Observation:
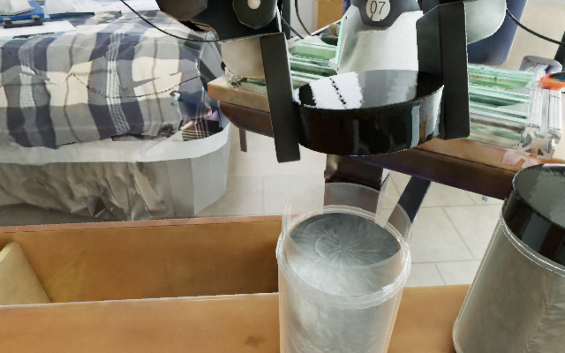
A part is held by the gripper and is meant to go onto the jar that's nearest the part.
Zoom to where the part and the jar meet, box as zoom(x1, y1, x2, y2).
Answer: zoom(170, 80, 440, 350)
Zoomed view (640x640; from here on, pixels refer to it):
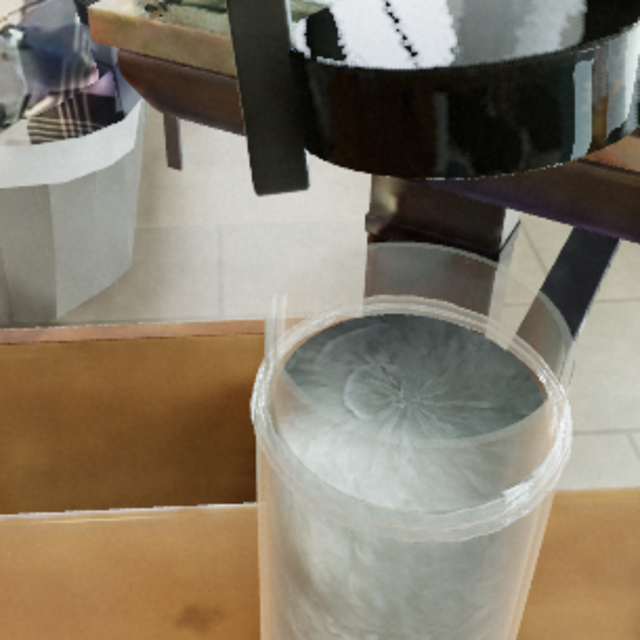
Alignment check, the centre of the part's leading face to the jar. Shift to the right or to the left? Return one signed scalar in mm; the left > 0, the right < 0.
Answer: 2.6
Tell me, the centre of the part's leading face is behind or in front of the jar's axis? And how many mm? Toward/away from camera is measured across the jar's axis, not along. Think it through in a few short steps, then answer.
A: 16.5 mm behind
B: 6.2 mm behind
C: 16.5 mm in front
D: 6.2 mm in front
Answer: Lower end at [463, 110], jar at [416, 330]
Gap along the axis ≈ 24.2 mm
Pushed straight on, it lands at [444, 259]
Its miss has a component of 73.9 px away from the viewer
Scale that way ≈ 4.48 px/mm
Offset = 73.9 / 4.48 = 16.5 mm
Answer: A
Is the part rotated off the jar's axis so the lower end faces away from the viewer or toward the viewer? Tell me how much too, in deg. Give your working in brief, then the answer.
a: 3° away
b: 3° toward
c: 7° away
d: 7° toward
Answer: If it were straight, the part would be seen about 63° from end-on
It's seen about 70° from end-on
Its top leans 70 - 63 = 7° away from the viewer, so its lower end points toward the viewer
Answer: d
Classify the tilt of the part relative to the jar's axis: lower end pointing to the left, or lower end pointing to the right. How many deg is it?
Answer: right, 9°
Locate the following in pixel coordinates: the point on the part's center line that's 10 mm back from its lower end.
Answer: [459, 34]
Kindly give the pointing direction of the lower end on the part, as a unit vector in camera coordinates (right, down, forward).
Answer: [0.15, 0.89, 0.44]
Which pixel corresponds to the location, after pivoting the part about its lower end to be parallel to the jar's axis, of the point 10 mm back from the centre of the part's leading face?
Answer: [473, 37]
